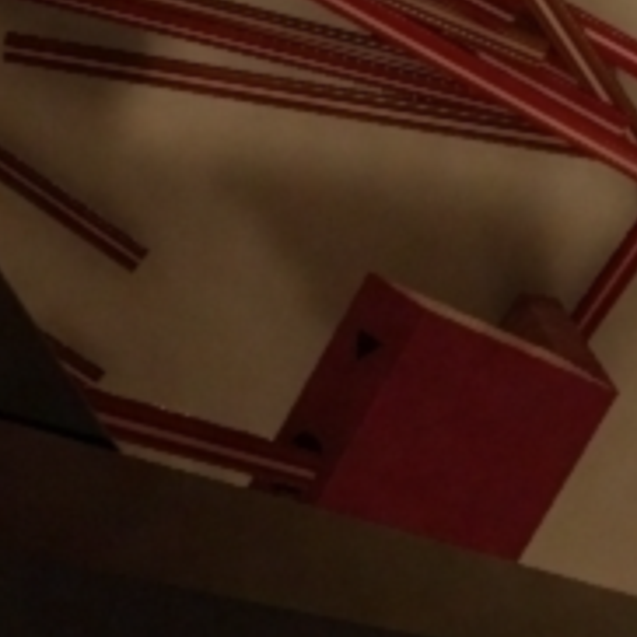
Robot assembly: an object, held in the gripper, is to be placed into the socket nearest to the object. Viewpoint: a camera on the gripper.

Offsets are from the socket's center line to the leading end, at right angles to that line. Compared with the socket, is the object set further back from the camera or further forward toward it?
Further forward

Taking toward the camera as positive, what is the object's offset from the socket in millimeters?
5.1 mm

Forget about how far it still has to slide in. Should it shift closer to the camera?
No
